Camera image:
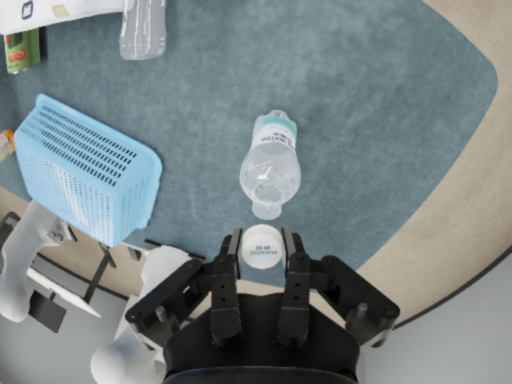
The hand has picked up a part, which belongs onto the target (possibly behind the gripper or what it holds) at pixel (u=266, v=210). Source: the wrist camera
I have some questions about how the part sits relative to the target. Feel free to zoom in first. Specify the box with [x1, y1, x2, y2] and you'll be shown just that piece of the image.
[200, 180, 320, 300]
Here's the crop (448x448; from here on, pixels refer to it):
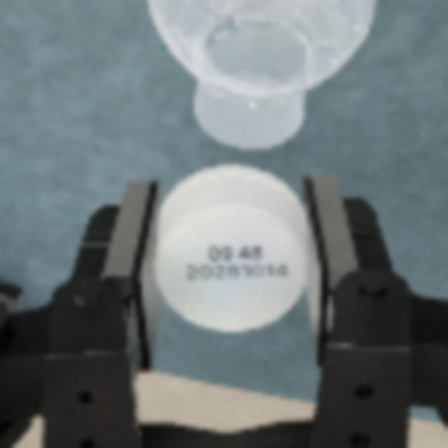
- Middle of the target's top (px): x=248, y=112
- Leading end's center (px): x=232, y=232
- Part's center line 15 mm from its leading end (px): x=232, y=274
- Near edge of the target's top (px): x=253, y=72
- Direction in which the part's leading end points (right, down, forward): [0.03, -0.33, 0.94]
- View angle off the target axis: 46 degrees
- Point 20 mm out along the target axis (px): x=240, y=180
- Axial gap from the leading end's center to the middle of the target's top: 33.5 mm
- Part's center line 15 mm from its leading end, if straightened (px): x=224, y=294
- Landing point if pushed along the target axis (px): x=246, y=112

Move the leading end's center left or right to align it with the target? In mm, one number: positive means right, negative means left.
+0.5

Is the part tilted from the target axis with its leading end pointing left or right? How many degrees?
Left, 4 degrees

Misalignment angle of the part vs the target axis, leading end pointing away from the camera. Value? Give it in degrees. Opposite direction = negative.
+23

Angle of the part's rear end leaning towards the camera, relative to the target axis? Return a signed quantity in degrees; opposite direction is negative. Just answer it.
+23

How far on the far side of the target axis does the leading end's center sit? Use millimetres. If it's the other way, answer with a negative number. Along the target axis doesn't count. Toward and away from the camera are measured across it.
+0.3
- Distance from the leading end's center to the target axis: 0.6 mm
